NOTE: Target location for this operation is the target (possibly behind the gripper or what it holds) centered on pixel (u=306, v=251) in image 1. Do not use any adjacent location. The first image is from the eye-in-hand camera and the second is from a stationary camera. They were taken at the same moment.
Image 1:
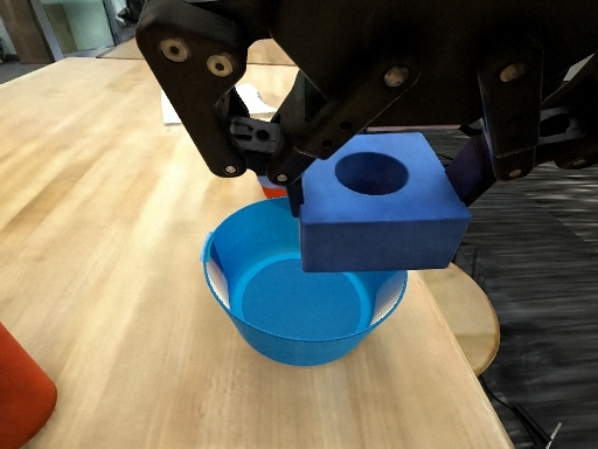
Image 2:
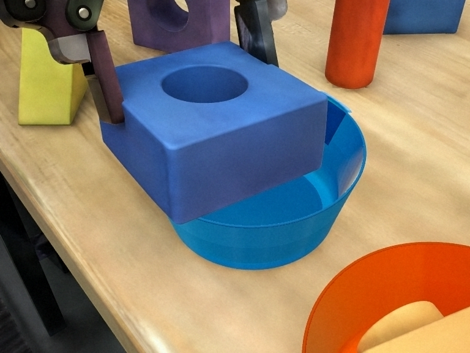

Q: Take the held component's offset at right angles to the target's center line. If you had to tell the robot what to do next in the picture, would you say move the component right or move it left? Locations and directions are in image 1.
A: I'd say move it left.
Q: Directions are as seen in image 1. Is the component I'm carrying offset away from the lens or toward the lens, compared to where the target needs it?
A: It's offset away from the lens.
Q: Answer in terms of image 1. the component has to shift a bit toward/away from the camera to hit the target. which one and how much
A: toward, 18 mm
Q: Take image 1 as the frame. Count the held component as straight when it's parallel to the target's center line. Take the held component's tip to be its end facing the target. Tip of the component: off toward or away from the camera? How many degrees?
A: Away, 7°
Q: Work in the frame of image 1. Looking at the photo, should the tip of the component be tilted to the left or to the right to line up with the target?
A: To the left.
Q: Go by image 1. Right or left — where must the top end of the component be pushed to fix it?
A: It must be pushed to the right.
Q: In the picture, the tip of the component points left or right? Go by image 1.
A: right
